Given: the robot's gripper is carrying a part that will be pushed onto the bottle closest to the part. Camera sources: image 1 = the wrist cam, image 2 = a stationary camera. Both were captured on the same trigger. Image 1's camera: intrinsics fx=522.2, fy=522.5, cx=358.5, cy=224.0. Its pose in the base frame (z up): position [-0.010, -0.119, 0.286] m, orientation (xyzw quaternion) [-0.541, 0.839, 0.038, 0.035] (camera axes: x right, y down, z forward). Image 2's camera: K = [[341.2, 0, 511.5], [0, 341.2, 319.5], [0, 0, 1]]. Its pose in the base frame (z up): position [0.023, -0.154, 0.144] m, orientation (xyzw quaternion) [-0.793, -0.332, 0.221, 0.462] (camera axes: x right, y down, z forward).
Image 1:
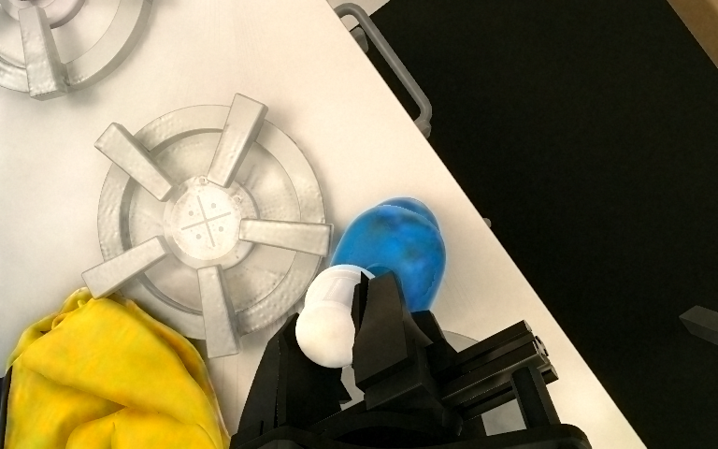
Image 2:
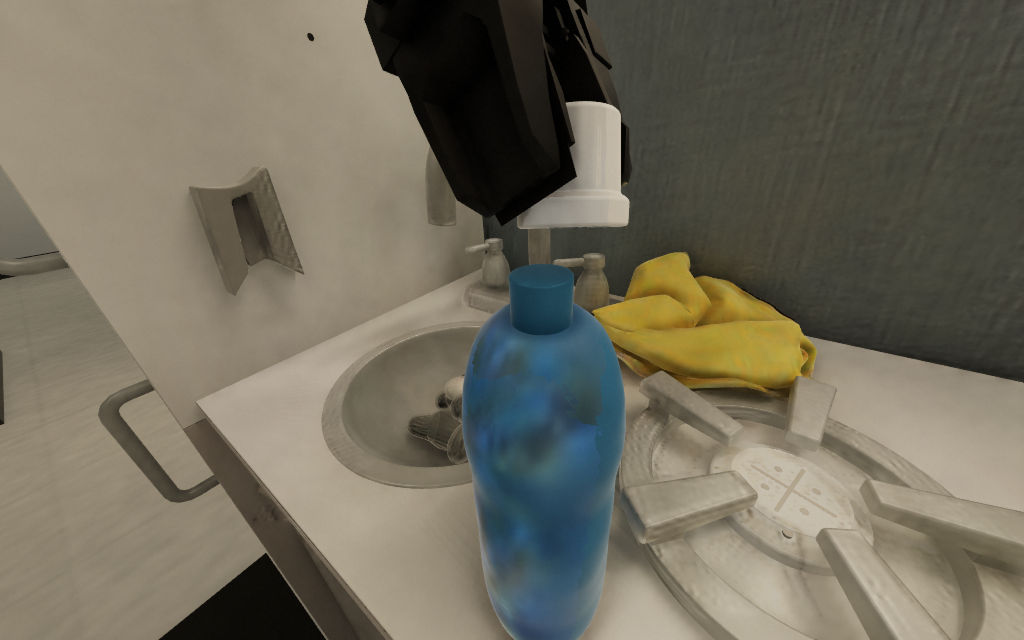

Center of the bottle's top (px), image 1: (378, 289)
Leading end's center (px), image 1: (348, 302)
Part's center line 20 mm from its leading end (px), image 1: (332, 330)
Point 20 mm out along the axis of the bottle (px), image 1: (374, 299)
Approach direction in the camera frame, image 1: [0.10, -0.03, 0.99]
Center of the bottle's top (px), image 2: (541, 273)
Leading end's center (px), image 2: (571, 227)
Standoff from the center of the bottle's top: 9.2 mm
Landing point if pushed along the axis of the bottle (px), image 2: (569, 264)
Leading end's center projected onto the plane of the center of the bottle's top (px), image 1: (351, 297)
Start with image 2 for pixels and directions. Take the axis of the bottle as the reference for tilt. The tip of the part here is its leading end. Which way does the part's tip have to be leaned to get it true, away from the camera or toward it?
Away
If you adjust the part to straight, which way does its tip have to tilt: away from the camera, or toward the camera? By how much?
Away from the camera, 14 degrees
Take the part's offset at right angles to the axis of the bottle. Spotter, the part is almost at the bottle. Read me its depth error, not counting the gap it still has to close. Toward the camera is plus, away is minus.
-6.3 mm
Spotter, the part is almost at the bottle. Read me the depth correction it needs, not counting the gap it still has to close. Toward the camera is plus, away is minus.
+6.3 mm
